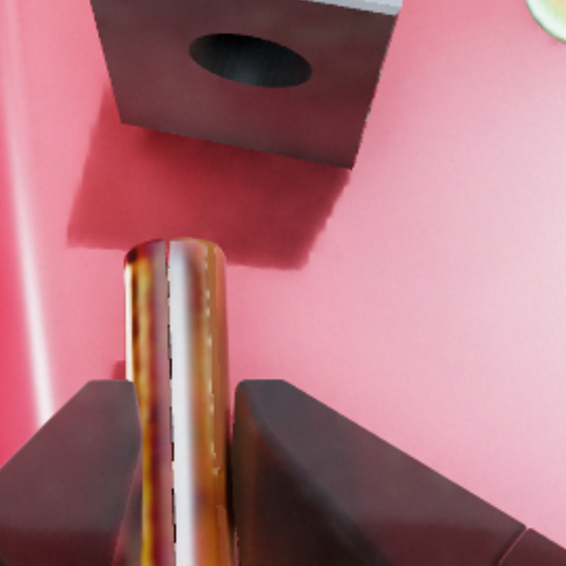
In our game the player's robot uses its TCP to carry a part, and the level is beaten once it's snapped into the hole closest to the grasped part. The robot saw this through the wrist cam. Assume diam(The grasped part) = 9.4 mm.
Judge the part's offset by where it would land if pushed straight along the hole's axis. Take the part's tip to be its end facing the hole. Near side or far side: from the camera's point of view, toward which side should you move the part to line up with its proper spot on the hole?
Near side
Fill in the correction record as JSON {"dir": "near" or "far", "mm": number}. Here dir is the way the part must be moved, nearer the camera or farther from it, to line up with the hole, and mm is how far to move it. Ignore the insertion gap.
{"dir": "near", "mm": 5}
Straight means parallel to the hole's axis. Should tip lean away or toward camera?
toward
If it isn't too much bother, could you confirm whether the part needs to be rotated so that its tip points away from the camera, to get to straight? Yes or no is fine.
No
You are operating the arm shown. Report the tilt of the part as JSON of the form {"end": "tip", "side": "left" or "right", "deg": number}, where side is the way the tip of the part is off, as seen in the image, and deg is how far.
{"end": "tip", "side": "left", "deg": 15}
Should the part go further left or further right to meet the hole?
right
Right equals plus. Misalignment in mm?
-2 mm
